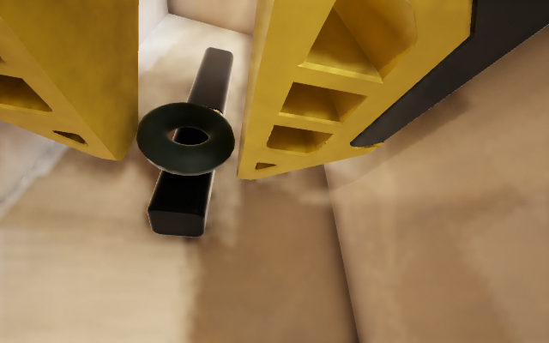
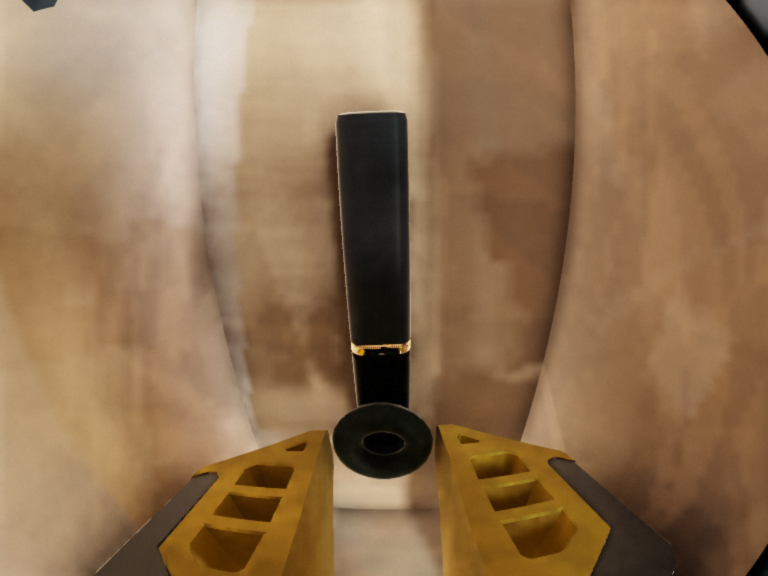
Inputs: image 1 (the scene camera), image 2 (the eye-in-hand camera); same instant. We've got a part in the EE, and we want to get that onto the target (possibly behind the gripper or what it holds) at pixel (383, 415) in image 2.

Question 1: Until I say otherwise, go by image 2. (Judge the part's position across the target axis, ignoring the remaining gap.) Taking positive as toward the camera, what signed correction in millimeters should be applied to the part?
+3.3 mm
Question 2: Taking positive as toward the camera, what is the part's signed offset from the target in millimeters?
-3.3 mm
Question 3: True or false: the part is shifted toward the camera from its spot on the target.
False
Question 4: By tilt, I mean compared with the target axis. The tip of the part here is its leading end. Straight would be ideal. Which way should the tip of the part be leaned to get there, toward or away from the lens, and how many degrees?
Toward the lens, 2°
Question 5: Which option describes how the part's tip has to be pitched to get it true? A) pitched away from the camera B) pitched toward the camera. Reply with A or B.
B
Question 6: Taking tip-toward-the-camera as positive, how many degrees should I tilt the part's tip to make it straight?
2 degrees
